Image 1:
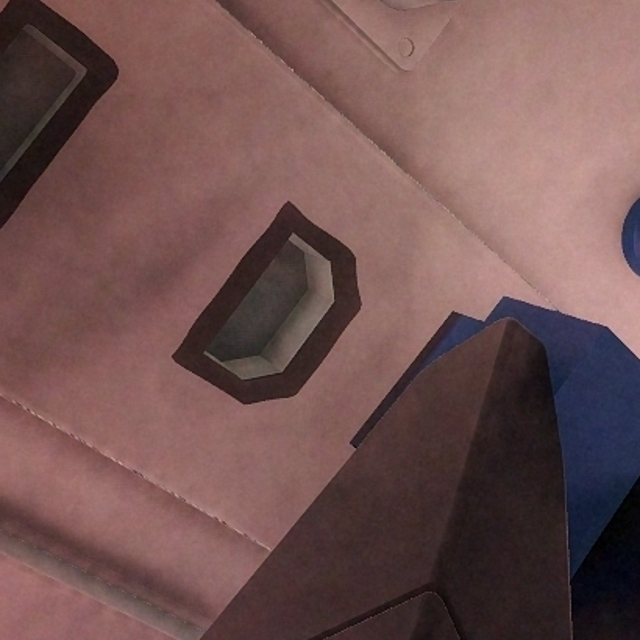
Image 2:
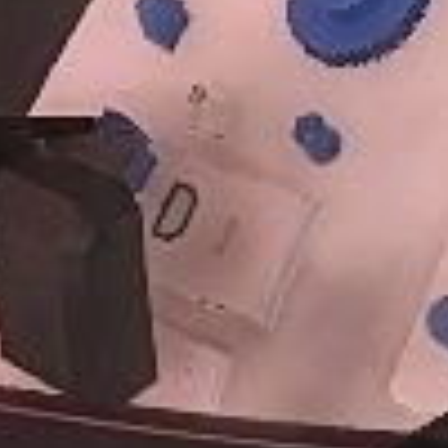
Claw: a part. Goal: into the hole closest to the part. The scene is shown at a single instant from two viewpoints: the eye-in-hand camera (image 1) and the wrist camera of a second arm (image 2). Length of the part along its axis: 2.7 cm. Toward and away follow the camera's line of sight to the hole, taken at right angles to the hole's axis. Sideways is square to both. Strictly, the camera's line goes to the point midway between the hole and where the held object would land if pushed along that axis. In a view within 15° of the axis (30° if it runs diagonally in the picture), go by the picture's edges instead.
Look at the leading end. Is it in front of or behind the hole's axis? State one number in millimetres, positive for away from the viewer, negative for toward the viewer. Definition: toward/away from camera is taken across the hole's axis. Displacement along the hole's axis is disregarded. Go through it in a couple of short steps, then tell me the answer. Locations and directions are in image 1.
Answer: Image 1: leading end at (429, 399), hole at (280, 315)
Image 2: leading end at (141, 174), hole at (176, 212)
Let g be the gap along the axis, d the offset away from image 1's camera, and s the offset downward in image 1
s ≈ -0.3 mm
In image 1 it looks 16.7 mm out along the axis: 0.33 g + 0.94 d = 16.7
In image 2 it looks 17.9 mm out along the axis: 0.67 g - 0.7 d - 0.24 s = 17.9
Solving: g = 33.0 mm, d = 6.2 mm
=> 6.2

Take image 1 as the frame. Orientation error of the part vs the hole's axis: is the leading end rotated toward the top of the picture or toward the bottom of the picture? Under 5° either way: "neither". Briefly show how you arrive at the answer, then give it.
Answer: Leading end at (429, 399)
20 mm back along its center line: (530, 452)
If it were straight, that would be at (528, 457)
The difference has a component of 4.7 px toward the top of the picture
At about 11.98 px/mm, that's 4.7 / 11.98 = 0.4 mm
Its back end leans asin(0.4 / 20) = 1° that way, so its leading end points toward the bottom of the picture
=> neither
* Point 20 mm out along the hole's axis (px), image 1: (334, 347)
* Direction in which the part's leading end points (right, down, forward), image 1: [-0.49, -0.21, 0.85]
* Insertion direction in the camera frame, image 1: [-0.48, -0.23, 0.85]
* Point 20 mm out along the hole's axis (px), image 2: (148, 188)
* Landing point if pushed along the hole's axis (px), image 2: (188, 214)
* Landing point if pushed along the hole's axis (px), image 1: (321, 336)
